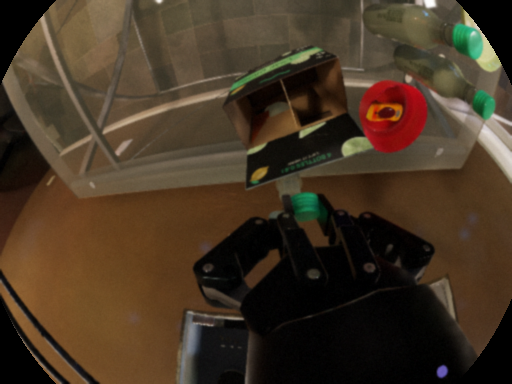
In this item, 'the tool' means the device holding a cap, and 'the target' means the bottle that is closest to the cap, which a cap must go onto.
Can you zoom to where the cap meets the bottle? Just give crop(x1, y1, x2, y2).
crop(260, 130, 360, 230)
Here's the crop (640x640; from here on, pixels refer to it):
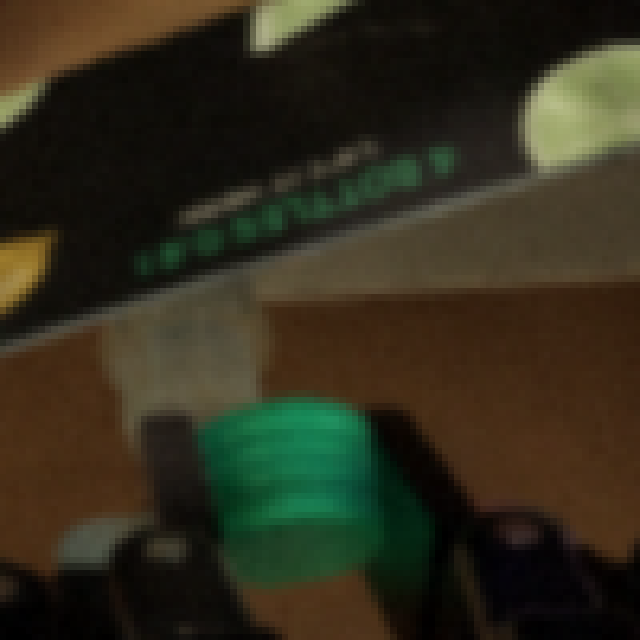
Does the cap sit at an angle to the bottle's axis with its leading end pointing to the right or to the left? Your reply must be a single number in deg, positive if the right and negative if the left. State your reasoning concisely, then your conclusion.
Leading end at (278, 440)
10 mm back along its center line: (286, 508)
If it were straight, that would be at (287, 500)
The difference has a component of 1.9 px to the left
At about 7.54 px/mm, that's 1.9 / 7.54 = 0.3 mm
Its tail end leans asin(0.3 / 10) = 2° that way, so its leading end points to the right
Final answer: 2
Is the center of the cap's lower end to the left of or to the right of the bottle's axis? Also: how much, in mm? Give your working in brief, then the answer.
Leading end at (278, 440), bottle at (196, 431)
Gap along the axis ≈ 4.1 mm
Pushed straight on, it lands at (274, 417)
Its miss has a component of 79.0 px to the right
Scale that way ≈ 7.19 px/mm
Offset = 79.0 / 7.19 = 11.0 mm
Final answer: Right, 11.0 mm
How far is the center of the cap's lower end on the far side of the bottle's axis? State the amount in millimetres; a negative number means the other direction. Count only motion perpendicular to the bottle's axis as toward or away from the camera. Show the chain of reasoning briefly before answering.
Leading end at (278, 440), bottle at (196, 431)
Gap along the axis ≈ 4.1 mm
Pushed straight on, it lands at (274, 417)
Its miss has a component of 2.7 px nearer to the camera
Scale that way ≈ 4.54 px/mm
Offset = 2.7 / 4.54 = 0.6 mm
Final answer: -0.6
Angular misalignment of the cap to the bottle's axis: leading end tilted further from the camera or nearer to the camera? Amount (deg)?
Nearer, 12°
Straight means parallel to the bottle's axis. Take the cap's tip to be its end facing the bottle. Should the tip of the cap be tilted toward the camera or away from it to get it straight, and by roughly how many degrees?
Away from the camera, 12°
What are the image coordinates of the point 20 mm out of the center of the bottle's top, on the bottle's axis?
(209, 551)
